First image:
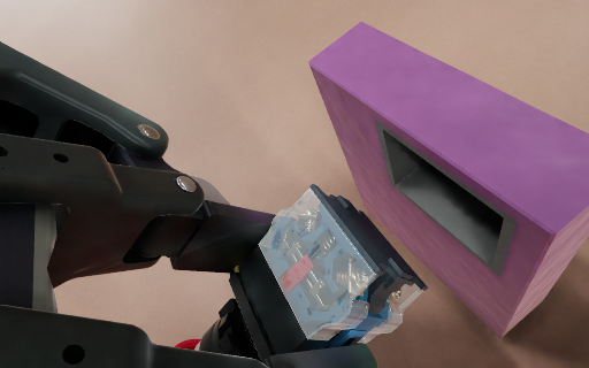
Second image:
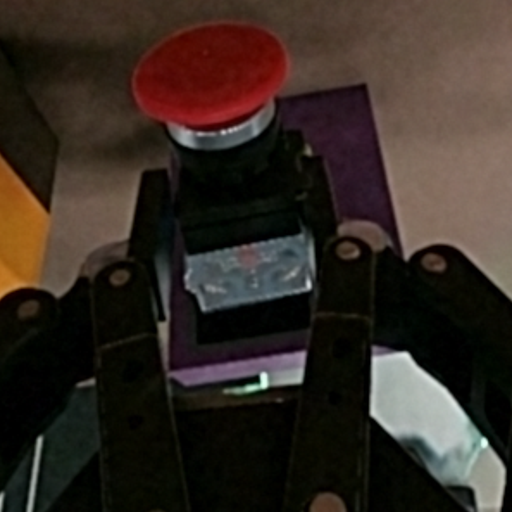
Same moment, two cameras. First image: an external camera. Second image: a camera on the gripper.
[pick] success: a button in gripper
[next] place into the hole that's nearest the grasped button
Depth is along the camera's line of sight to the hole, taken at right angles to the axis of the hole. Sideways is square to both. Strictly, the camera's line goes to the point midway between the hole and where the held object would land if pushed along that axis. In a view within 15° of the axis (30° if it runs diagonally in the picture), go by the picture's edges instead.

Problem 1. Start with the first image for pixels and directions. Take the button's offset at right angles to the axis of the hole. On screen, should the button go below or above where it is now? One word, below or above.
below

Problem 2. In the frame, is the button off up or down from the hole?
up

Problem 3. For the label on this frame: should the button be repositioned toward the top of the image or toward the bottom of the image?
Bottom

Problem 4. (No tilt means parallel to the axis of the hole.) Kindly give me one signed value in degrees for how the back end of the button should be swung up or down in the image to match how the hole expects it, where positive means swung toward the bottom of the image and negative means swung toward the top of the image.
-5°

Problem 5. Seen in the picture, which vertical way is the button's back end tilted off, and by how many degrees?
Down, 5°

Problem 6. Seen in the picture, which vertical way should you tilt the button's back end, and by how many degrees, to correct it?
Up, 5°

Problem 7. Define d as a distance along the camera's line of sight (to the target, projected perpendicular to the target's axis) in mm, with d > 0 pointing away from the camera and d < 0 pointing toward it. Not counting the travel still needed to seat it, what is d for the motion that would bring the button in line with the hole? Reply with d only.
-2.5

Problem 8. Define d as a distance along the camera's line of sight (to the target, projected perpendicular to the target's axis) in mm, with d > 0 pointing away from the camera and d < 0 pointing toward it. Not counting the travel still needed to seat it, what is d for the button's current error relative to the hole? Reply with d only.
2.5

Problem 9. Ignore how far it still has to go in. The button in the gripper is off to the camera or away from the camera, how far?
Away from the camera, 2.5 mm.

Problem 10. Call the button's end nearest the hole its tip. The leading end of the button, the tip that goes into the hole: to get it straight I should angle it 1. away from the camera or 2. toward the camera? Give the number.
1

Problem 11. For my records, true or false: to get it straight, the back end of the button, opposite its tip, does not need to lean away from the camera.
True

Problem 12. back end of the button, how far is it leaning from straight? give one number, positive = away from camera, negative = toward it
+20°
